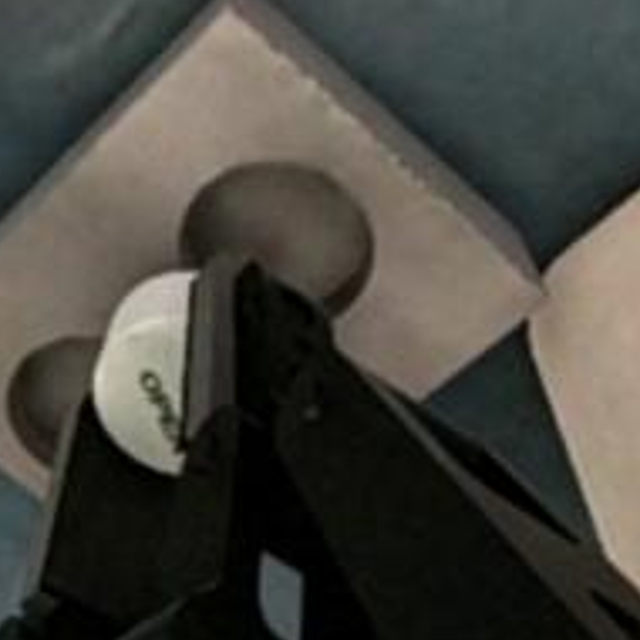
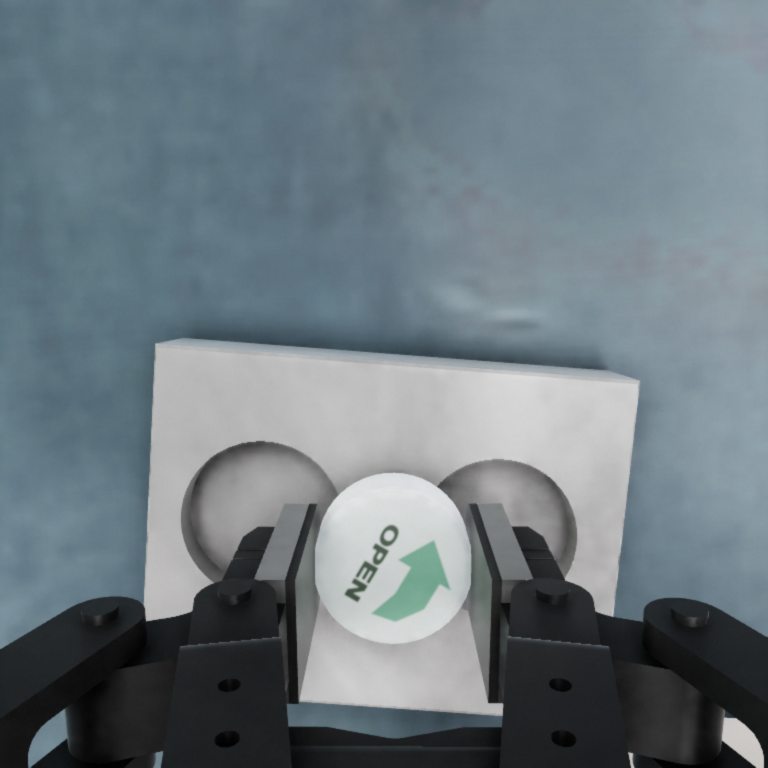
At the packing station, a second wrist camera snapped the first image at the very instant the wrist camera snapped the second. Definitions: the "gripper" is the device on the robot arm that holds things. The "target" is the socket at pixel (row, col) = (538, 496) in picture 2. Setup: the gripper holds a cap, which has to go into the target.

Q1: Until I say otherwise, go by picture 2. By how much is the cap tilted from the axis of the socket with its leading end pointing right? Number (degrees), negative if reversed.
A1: 0
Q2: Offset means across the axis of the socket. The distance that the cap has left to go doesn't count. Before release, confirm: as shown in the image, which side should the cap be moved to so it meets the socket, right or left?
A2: Right
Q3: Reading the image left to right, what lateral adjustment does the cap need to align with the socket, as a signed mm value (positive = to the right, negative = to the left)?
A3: +22 mm
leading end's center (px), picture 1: x=196, y=348
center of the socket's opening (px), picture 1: x=275, y=249
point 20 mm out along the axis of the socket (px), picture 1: x=272, y=317
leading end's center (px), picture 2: x=392, y=546
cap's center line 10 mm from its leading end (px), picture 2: x=393, y=561
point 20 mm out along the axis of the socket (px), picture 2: x=512, y=570
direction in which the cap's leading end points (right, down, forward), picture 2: [0.01, -0.09, 1.00]
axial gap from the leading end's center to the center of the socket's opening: 0.5 cm
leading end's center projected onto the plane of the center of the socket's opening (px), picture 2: x=392, y=539
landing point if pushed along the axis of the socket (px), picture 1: x=199, y=332
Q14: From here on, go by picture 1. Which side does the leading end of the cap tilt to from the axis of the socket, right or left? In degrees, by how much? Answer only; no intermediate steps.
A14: right, 1°
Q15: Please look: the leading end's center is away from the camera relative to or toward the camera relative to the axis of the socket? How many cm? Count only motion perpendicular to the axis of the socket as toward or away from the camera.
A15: away, 1.9 cm
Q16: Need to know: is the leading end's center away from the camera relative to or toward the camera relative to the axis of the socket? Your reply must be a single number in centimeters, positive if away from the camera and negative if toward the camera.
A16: 1.9
